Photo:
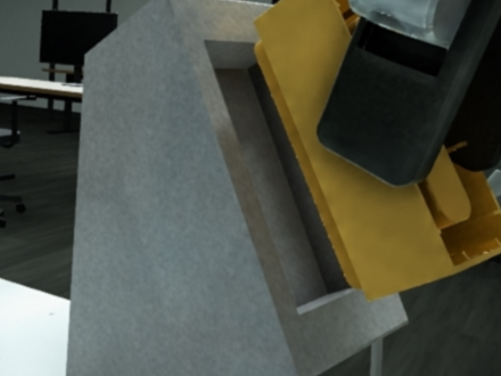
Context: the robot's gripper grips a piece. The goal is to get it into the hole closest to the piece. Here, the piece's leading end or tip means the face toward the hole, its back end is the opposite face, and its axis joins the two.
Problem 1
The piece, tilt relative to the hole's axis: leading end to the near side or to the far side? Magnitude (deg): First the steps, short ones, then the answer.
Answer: Leading end at x=331, y=157
10 mm back along its center line: x=366, y=139
If it were straight, that would be at x=368, y=141
The difference has a component of 0.1 px to the near side
At about 2.22 px/mm, that's 0.1 / 2.22 = 0.0 mm
Its back end leans asin(0.0 / 10) = 0° that way
Answer: 0 degrees
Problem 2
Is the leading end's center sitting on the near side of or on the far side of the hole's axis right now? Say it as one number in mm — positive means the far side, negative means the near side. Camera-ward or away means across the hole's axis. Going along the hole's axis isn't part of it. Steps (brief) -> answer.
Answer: Leading end at x=331, y=157, hole at x=291, y=164
Gap along the axis ≈ 9.6 mm
Pushed straight in, it lands at x=299, y=171
Its miss has a component of 4.1 px to the far side
Scale that way ≈ 2.4 px/mm
Offset = 4.1 / 2.4 = 1.7 mm
Answer: 1.7
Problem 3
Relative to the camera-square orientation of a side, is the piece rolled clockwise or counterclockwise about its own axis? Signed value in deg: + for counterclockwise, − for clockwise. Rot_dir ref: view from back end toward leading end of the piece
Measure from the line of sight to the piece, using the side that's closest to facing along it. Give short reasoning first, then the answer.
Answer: Across its leading end, its midline runs from x=284, y=45 to x=382, y=280
Square to the camera, that would run from x=270, y=46 to x=394, y=273
So it's rolled about 11° clockwise
Answer: -11
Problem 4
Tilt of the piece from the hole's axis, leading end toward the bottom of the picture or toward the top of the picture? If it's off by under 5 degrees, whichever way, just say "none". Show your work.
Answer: Leading end at x=331, y=157
10 mm back along its center line: x=366, y=139
If it were straight, that would be at x=368, y=141
The difference has a component of 2.6 px toward the top of the picture
At about 4.6 px/mm, that's 2.6 / 4.6 = 0.6 mm
Its back end leans asin(0.6 / 10) = 3° that way, so its leading end points toward the bottom of the picture
Answer: none
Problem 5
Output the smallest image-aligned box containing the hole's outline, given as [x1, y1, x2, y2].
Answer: [203, 39, 374, 315]
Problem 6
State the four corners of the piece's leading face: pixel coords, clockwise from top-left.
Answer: x=249, y=42, x=316, y=48, x=411, y=269, x=350, y=293
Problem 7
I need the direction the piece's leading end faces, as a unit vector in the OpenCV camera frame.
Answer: [-0.63, 0.40, 0.66]
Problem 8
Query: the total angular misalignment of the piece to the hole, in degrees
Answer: 3 degrees
